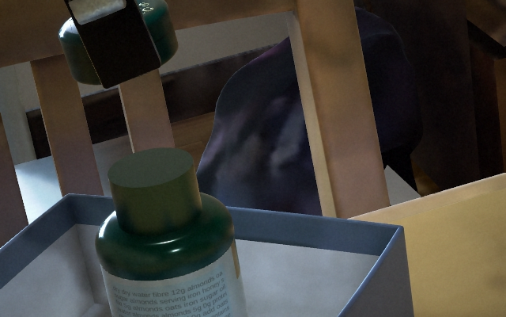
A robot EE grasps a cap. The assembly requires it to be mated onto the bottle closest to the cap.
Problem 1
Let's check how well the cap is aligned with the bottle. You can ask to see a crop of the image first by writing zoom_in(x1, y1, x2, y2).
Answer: zoom_in(10, 10, 230, 230)
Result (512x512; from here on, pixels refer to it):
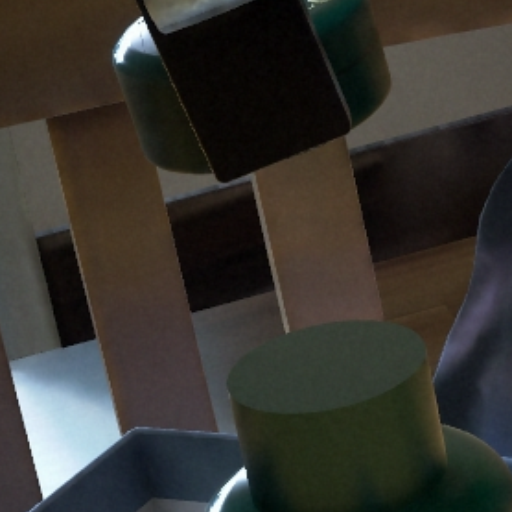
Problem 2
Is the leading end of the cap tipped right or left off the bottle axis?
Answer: Right
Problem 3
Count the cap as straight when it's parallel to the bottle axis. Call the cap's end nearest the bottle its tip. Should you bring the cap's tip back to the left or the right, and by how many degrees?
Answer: The left, 5°
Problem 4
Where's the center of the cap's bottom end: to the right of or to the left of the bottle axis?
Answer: Left
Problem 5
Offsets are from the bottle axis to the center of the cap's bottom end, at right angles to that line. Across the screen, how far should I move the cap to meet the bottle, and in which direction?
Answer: 1.1 mm to the right
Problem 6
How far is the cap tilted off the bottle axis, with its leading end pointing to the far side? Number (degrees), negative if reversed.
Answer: -1
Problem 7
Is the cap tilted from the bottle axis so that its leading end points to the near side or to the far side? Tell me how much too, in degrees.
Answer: Near side, 1°
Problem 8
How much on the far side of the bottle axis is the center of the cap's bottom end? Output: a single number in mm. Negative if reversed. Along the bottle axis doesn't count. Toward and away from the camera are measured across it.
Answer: 17.1
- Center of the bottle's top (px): [326, 365]
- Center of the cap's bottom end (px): [268, 118]
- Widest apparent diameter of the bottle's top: 203 px
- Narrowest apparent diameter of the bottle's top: 86 px
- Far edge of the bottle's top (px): [317, 324]
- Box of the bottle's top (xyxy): [226, 319, 425, 413]
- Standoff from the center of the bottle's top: 34.7 mm
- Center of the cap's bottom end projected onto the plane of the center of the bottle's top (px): [310, 321]
